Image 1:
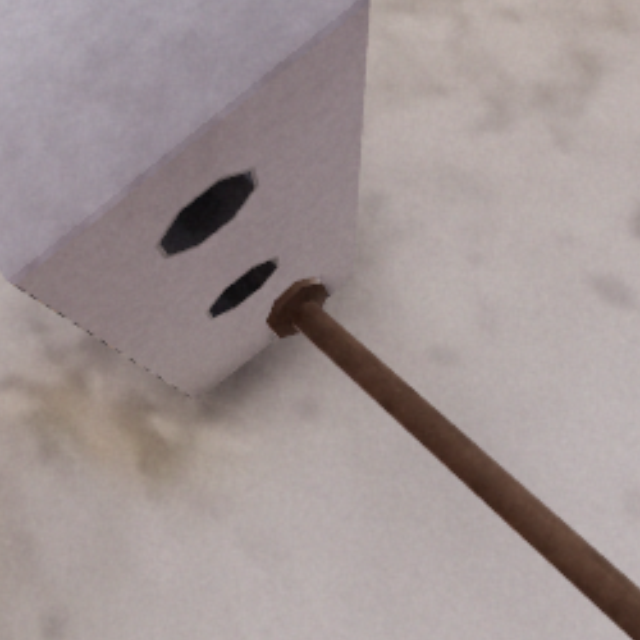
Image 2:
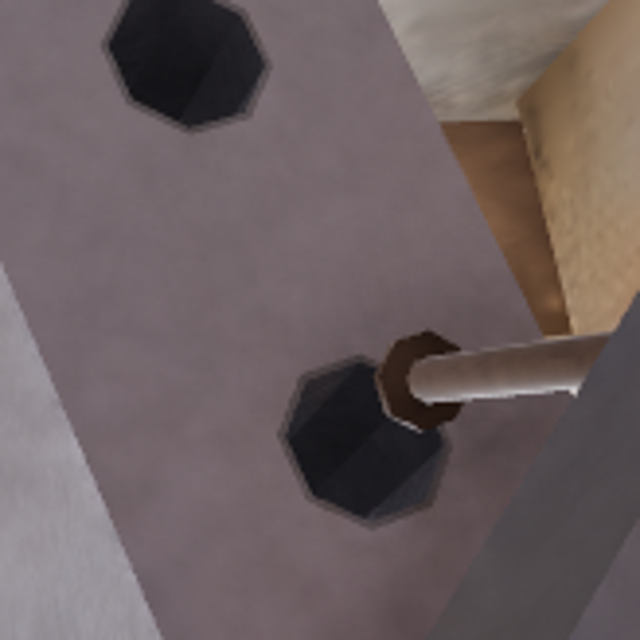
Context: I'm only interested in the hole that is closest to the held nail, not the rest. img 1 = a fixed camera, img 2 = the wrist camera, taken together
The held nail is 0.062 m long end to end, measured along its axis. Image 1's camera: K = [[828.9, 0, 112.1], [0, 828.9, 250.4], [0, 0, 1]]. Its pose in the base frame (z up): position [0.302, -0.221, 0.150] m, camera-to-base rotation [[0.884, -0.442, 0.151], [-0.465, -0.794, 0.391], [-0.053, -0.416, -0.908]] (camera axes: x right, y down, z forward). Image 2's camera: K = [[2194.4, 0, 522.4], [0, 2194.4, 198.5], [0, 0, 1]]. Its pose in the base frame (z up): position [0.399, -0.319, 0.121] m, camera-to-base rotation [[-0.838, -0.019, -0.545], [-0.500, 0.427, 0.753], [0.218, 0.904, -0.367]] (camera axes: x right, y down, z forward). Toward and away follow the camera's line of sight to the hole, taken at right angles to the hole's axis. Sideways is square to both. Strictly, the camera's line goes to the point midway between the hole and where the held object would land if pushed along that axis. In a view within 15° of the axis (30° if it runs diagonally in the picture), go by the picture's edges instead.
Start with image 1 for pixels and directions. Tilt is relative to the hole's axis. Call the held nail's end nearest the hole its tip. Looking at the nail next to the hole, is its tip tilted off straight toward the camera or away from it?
Its tip is tilted off away from the camera.

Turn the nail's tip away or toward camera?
toward
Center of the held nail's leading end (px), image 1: (293, 305)
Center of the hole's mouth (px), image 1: (208, 214)
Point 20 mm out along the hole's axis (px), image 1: (346, 376)
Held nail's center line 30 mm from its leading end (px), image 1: (583, 566)
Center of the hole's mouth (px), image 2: (366, 440)
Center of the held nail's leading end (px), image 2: (420, 380)
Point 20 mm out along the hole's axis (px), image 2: (473, 333)
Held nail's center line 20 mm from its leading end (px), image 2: (557, 364)
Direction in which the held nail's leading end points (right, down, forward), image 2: [-0.44, 0.12, 0.89]
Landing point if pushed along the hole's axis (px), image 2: (358, 443)
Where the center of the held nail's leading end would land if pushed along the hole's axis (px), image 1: (213, 210)
